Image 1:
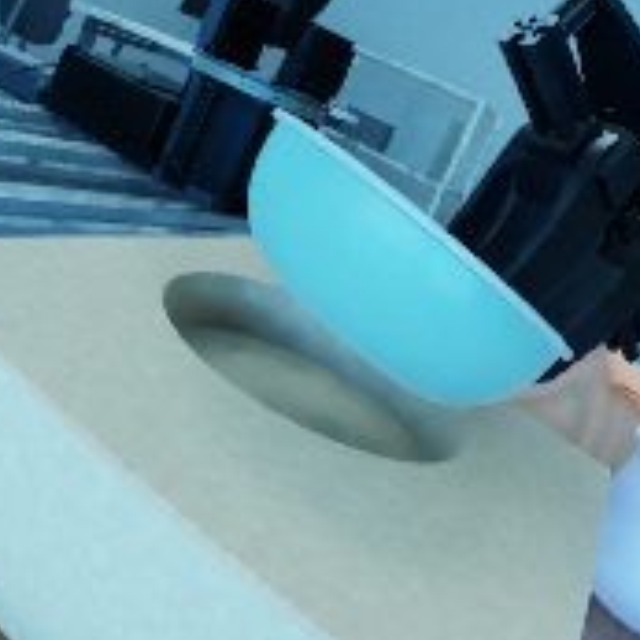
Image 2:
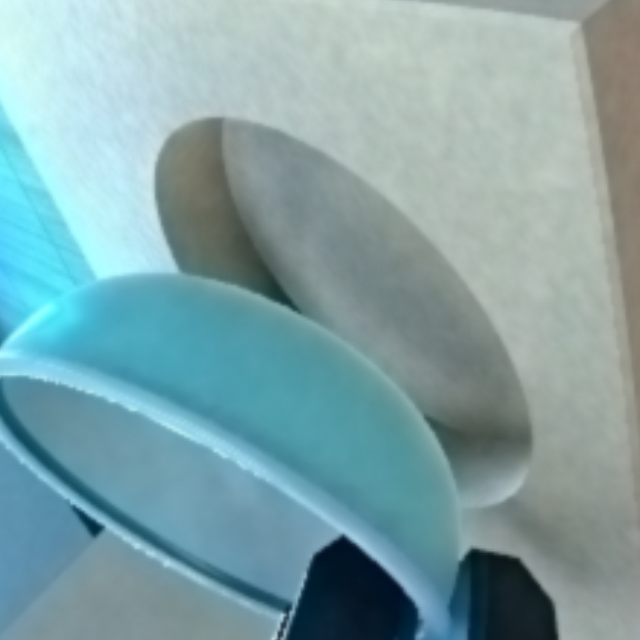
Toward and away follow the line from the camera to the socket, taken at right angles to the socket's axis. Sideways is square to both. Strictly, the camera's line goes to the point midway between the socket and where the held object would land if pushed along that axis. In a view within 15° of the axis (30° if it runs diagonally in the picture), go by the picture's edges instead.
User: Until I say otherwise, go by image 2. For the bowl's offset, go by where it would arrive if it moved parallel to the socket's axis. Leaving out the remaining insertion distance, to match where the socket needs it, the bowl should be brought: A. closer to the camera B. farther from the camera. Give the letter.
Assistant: A
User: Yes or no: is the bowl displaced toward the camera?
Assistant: No
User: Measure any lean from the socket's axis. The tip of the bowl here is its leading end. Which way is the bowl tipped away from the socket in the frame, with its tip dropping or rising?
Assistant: rising
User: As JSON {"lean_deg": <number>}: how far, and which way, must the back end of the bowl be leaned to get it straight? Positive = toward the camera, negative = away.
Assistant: {"lean_deg": -2}
